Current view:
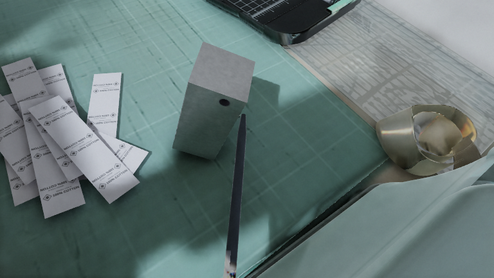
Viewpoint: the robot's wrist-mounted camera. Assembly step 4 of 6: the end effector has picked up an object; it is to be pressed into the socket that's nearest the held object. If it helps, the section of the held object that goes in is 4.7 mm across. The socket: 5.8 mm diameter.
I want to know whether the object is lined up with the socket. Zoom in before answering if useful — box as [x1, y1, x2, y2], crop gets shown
[200, 70, 300, 170]
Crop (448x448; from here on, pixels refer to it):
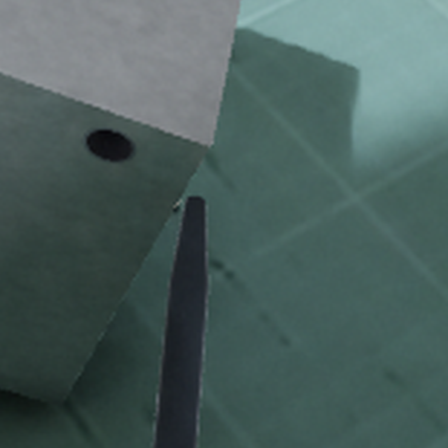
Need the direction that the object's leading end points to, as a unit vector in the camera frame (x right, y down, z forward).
[0.06, -0.85, 0.52]
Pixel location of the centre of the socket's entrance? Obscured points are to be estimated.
[109, 145]
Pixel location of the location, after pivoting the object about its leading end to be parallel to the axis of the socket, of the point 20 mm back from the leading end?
[166, 344]
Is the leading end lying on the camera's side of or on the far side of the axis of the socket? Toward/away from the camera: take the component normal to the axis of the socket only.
Camera's side
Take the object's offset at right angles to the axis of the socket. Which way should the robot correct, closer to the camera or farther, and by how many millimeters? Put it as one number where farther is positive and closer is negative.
+3.6 mm
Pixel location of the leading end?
[195, 202]
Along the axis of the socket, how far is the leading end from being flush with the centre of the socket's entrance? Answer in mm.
8.2 mm
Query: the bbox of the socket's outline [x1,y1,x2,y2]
[86, 129, 132, 160]
